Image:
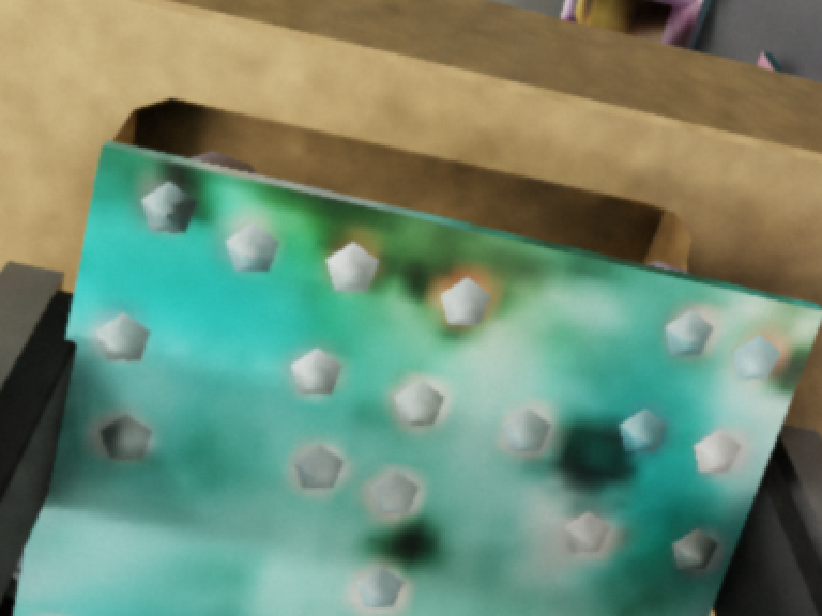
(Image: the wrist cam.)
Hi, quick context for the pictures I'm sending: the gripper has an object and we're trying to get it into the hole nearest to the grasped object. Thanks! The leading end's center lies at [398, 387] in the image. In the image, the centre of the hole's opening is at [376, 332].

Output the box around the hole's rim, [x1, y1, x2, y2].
[72, 86, 707, 526]

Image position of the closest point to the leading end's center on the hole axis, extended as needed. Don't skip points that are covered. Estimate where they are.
[372, 382]

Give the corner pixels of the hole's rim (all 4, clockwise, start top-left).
[119, 86], [707, 216], [578, 526], [72, 439]

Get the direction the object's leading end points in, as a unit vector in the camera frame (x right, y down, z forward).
[-0.09, -0.30, 0.95]

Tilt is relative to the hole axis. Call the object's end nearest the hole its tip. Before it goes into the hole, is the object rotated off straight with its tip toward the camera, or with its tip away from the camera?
It's rotated with its tip away from the camera.

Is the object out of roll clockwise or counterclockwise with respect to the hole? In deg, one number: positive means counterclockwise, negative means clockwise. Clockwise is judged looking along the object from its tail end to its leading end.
-2

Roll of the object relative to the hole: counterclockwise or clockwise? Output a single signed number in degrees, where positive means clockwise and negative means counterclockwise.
2

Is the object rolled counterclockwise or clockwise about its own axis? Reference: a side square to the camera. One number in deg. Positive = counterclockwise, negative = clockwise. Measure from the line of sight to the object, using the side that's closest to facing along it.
-17

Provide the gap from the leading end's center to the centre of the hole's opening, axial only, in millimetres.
7 mm

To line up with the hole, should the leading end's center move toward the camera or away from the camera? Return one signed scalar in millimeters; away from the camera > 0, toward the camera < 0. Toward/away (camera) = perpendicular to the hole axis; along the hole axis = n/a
0

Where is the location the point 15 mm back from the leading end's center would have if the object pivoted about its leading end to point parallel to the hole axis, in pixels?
[393, 511]

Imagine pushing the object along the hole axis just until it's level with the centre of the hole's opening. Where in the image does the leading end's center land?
[400, 337]

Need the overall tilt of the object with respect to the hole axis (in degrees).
12 degrees
